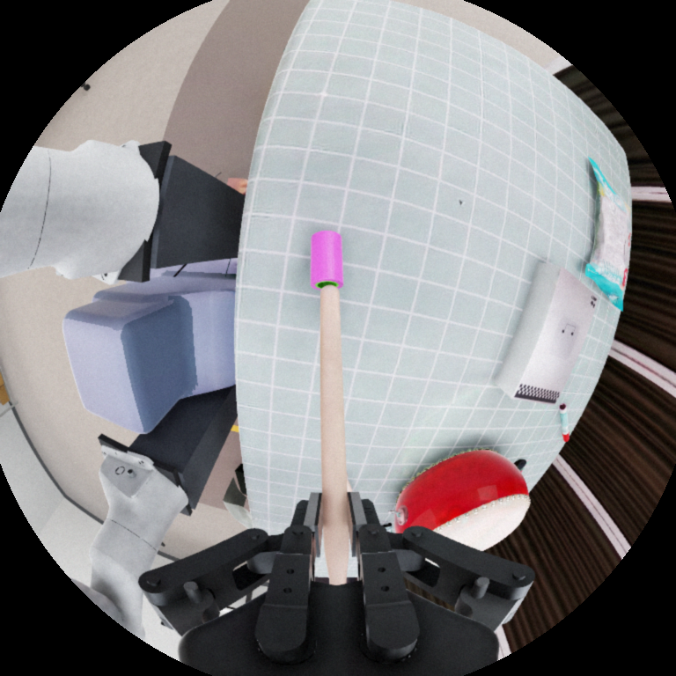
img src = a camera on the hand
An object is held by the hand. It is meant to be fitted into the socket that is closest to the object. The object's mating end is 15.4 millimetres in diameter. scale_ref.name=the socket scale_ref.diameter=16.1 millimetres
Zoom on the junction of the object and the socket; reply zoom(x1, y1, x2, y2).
zoom(270, 260, 370, 360)
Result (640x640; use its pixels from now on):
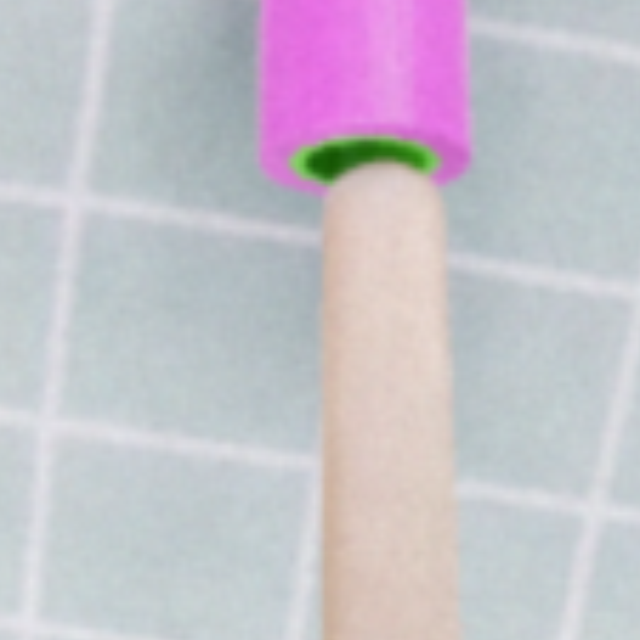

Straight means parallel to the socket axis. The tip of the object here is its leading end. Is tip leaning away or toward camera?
away

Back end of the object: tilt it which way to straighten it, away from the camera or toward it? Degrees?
Away from the camera, 20.5°

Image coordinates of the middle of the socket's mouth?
(365, 163)

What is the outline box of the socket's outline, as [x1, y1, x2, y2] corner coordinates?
[303, 140, 427, 183]

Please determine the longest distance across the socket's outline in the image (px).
124 px

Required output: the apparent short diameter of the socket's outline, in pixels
43 px

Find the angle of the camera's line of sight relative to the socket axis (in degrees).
69.4°

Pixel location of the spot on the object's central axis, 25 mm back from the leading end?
(386, 346)

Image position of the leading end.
(383, 187)

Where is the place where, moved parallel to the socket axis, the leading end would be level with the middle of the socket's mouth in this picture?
(382, 158)

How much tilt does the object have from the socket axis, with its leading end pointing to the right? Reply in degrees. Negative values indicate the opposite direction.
0.2

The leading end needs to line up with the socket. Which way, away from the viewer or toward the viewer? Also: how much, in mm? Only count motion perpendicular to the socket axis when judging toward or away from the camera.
away, 1.7 mm

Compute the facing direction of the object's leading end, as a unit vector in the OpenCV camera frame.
[-0.03, -0.88, 0.48]
